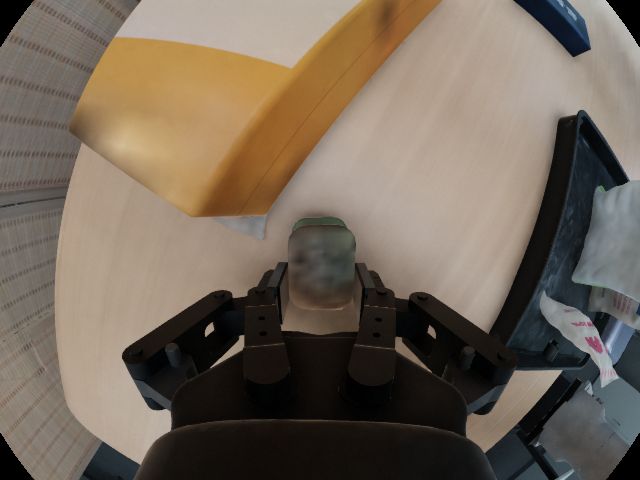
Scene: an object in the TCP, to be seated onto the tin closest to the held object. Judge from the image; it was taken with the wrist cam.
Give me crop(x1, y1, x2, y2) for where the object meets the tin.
crop(240, 170, 390, 320)
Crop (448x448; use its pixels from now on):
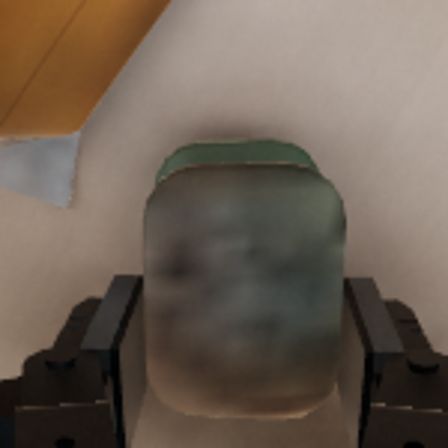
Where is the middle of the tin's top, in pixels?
[237, 254]
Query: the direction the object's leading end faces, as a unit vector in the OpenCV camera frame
[0.02, -0.23, 0.97]
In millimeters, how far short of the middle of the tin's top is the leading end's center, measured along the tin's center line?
27.6 mm
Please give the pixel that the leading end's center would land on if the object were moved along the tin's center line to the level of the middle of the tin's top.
[236, 255]
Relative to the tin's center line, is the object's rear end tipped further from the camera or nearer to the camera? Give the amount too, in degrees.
0.1° further
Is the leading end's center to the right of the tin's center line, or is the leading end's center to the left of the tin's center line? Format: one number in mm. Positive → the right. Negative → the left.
-0.3
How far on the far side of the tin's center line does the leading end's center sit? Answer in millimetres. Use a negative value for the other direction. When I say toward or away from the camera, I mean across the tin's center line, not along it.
+0.1
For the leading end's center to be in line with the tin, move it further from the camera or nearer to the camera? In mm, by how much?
0.1 mm nearer
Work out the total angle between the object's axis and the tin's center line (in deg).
3.7
